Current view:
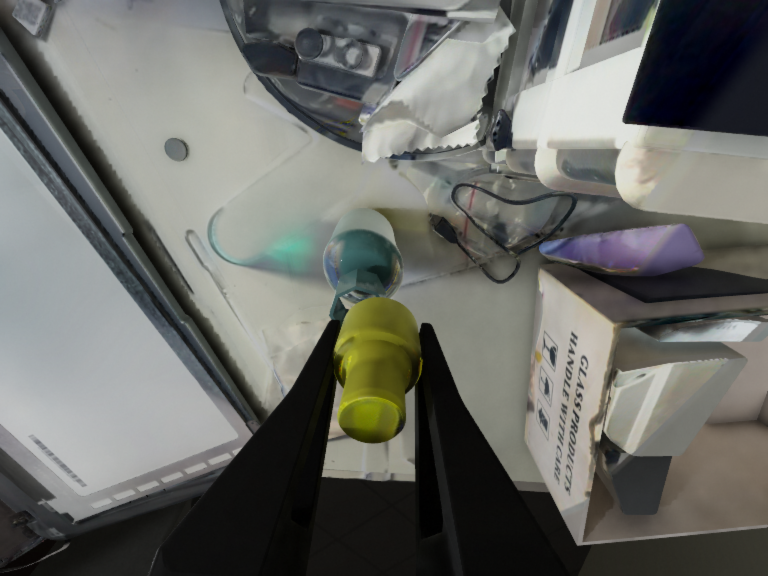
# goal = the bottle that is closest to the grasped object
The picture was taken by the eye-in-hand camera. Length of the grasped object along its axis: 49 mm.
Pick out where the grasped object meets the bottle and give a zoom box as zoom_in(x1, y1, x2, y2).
zoom_in(260, 230, 530, 500)
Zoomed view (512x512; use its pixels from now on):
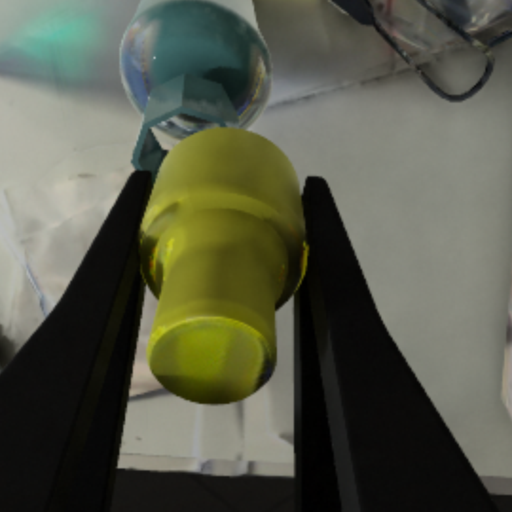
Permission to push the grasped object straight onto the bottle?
No. Tilt the grasped object's tail end 4 degrees right, pivoting on its leading end. Shift the grasped object 8 mm left and 1 mm toward the camera. Then guide it straight on.
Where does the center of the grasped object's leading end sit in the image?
x=227, y=193
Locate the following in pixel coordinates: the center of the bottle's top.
x=186, y=157
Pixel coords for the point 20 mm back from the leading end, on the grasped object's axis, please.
x=222, y=247
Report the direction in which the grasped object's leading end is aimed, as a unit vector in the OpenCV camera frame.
[0.04, -0.34, 0.94]
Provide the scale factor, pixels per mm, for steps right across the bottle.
4.7
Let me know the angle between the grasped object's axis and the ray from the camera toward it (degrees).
27
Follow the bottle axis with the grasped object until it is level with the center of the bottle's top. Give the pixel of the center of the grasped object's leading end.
x=226, y=162
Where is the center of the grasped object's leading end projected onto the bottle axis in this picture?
x=184, y=188
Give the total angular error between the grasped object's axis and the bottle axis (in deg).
4
